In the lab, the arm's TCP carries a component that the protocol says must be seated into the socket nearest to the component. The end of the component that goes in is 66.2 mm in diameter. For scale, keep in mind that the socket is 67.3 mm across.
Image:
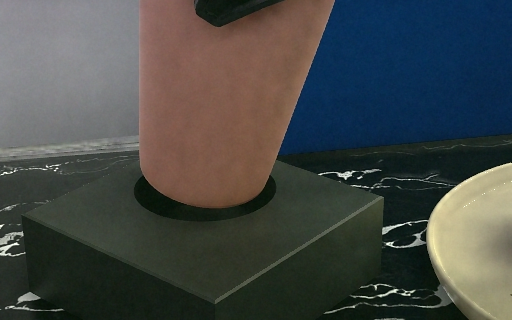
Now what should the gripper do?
Tilt the component's top 10 degrees left and 11 degrees farther from the camera, pivoting on its leading end. Move the component 1 mm right. Then push it straight in.

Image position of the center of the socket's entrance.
(205, 187)

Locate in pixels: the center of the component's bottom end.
(203, 168)

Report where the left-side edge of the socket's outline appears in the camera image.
(133, 189)

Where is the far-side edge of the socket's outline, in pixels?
(204, 157)

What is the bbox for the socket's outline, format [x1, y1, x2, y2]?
[133, 157, 275, 221]

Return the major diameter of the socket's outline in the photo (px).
142 px

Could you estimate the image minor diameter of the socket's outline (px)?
64 px

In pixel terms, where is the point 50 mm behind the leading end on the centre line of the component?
(220, 79)

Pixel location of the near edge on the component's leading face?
(202, 208)

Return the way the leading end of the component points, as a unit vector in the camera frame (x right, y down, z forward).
[-0.18, 0.80, 0.58]

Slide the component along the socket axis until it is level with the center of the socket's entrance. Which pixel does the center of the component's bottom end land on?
(204, 187)

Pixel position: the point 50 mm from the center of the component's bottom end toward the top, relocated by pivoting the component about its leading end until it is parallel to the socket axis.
(200, 68)
